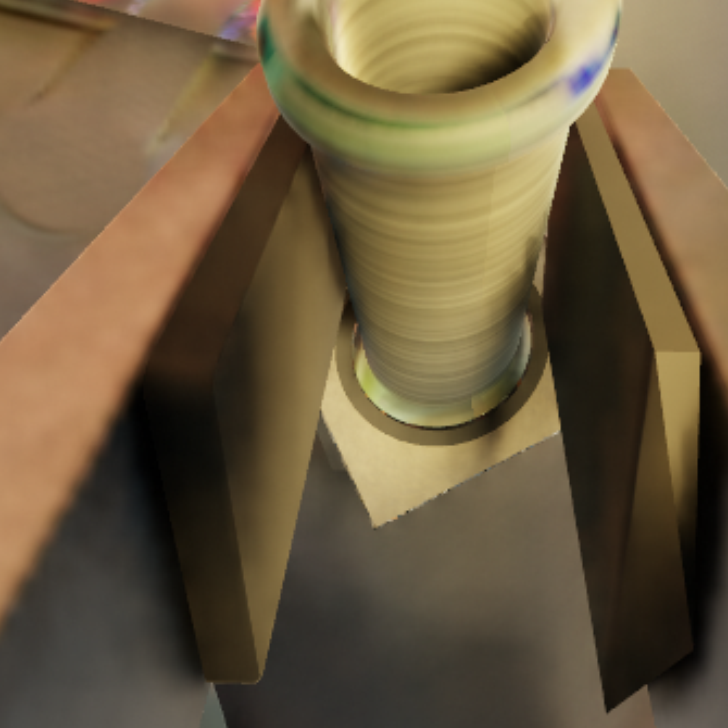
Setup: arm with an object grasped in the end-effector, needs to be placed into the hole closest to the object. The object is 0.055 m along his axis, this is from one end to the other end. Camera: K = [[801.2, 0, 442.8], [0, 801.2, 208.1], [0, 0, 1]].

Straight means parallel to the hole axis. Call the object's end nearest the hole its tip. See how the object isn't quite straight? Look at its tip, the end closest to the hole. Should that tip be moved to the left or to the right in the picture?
Left
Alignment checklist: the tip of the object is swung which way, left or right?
right
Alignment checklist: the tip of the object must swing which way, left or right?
left
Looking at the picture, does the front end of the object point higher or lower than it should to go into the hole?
lower
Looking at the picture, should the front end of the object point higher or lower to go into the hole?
higher
